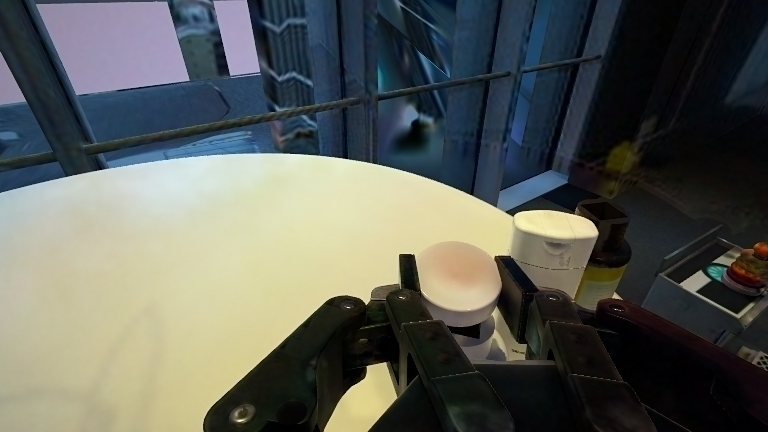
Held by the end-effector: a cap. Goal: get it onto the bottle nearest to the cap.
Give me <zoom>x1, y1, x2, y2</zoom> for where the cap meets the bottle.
<zoom>380, 210, 560, 390</zoom>
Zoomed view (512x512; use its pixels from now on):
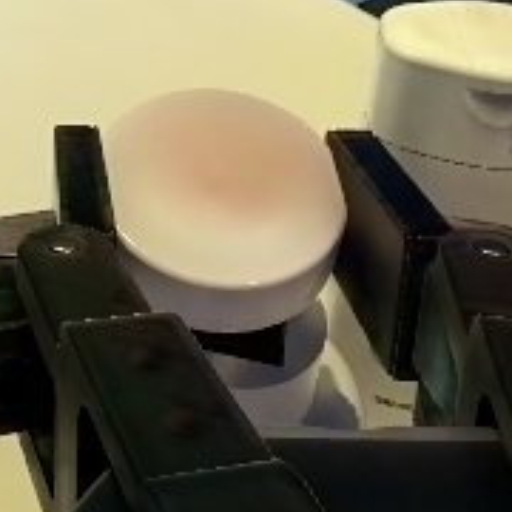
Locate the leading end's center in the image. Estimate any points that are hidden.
[210, 224]
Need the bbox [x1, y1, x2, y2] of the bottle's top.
[130, 239, 325, 389]
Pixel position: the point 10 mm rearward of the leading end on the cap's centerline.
[217, 186]
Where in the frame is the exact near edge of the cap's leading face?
[193, 331]
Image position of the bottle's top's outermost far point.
[235, 240]
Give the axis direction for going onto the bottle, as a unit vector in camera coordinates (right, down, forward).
[0.01, 0.85, 0.53]
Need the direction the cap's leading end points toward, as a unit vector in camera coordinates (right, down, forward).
[0.02, 0.74, 0.67]
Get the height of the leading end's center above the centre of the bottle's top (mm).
24.4 mm
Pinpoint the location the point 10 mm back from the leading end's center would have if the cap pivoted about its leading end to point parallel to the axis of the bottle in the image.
[216, 178]
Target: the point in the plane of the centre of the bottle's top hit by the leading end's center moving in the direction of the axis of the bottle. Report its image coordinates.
[197, 326]
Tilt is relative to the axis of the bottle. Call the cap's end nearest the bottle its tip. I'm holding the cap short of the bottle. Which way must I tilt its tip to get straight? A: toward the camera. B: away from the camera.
A
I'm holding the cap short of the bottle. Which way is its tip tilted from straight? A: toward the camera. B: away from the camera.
B
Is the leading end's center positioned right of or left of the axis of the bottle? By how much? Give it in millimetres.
Left, 4.7 mm
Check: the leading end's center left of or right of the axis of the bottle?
Left
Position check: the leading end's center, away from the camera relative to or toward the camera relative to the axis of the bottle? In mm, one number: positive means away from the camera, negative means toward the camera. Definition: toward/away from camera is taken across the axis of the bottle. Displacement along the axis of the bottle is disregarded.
-5.6
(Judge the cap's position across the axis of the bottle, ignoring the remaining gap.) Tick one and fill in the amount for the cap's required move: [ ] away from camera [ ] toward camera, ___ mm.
Away from camera, 5.6 mm
